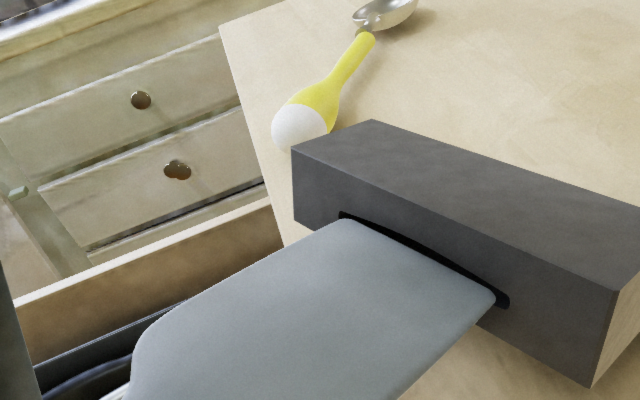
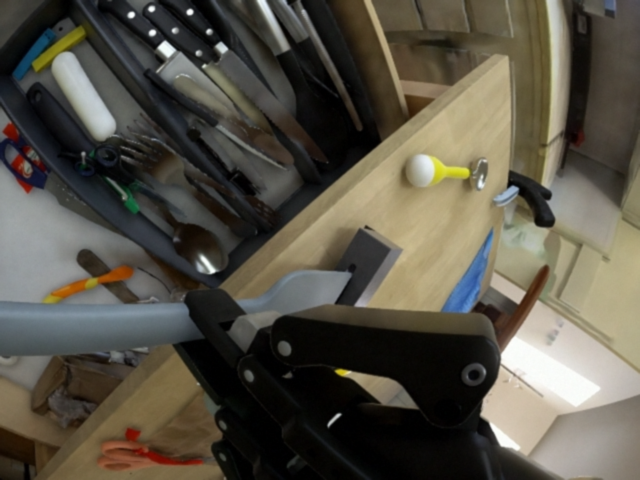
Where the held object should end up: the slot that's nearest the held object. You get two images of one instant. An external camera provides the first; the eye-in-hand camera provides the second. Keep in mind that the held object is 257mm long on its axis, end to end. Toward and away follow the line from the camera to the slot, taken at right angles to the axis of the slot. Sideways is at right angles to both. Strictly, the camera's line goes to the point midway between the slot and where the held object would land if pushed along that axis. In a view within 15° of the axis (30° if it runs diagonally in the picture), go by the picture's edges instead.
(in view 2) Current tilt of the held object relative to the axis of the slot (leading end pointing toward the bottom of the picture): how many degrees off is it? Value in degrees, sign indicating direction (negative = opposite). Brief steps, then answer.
Leading end at [334, 302]
50 mm back along its center line: [290, 310]
If it were straight, that would be at [296, 315]
The difference has a component of 6.6 px toward the top of the picture
At about 1.69 px/mm, that's 6.6 / 1.69 = 3.9 mm
Its tail end leans asin(3.9 / 50) = 4° that way, so its leading end points toward the bottom of the picture
=> 4
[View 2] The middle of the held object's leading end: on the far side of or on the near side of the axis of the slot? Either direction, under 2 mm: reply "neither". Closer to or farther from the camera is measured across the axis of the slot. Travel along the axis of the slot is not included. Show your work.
View 2: leading end at [334, 302], slot at [333, 298]
View 1: leading end at [414, 250], slot at [412, 253]
Let g be the gap along the axis, d the offset away from view 2's camera, and s the offset downward in view 2
s ≈ 3.2 mm
In view 2 it looks 0.6 mm out along the axis: 0.47 g + 0.88 d - 0.01 s = 0.6
In view 1 it looks -0.8 mm out along the axis: 0.75 g - 0.08 d - 0.66 s = -0.8
Solving: g = 1.7 mm, d = -0.2 mm
=> neither
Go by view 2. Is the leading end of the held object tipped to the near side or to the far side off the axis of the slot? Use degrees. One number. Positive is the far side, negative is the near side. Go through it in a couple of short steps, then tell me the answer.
Leading end at [334, 302]
50 mm back along its center line: [290, 310]
If it were straight, that would be at [296, 315]
The difference has a component of 4.2 px to the far side
At about 1.36 px/mm, that's 4.2 / 1.36 = 3.1 mm
Its tail end leans asin(3.1 / 50) = 4° that way, so its leading end points to the near side
=> -4
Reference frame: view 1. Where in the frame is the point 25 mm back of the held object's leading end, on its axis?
[350, 296]
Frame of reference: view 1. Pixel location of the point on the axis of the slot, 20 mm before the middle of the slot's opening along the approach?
[363, 283]
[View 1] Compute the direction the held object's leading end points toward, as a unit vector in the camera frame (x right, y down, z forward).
[0.74, -0.41, 0.54]
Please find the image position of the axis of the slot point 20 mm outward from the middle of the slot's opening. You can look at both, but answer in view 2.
[320, 302]
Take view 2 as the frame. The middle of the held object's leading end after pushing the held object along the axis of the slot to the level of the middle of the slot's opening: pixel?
[335, 302]
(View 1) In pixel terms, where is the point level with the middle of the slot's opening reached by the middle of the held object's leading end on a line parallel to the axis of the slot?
[418, 248]
